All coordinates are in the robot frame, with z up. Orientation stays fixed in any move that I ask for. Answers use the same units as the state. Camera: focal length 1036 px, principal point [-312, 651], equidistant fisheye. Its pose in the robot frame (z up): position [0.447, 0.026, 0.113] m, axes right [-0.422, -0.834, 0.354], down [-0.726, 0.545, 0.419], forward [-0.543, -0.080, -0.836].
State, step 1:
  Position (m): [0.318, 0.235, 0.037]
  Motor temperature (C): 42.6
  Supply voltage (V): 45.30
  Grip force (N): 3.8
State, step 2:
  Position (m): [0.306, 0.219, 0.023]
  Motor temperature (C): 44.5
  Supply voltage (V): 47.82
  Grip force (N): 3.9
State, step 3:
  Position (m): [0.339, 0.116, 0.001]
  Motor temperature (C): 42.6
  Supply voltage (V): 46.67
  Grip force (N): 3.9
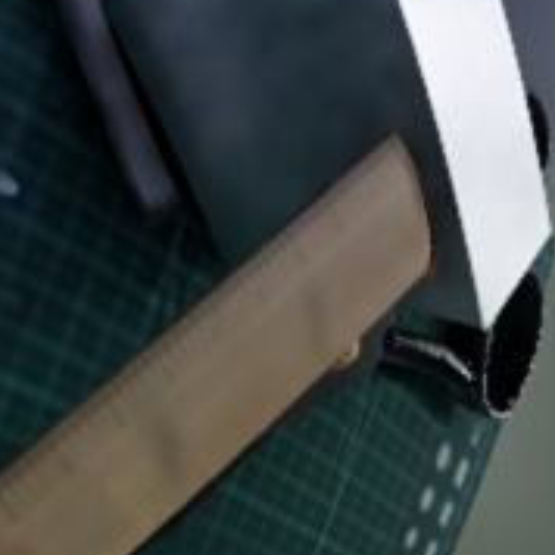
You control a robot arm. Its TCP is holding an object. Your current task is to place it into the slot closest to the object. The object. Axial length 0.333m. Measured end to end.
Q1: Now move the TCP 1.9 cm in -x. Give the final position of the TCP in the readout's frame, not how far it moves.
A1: [0.320, 0.116, 0.001]

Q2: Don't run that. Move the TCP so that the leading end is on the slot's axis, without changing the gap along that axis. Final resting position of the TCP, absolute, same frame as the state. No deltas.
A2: [0.330, 0.114, -0.006]

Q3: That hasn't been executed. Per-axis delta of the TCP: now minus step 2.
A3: [0.033, -0.103, -0.022]
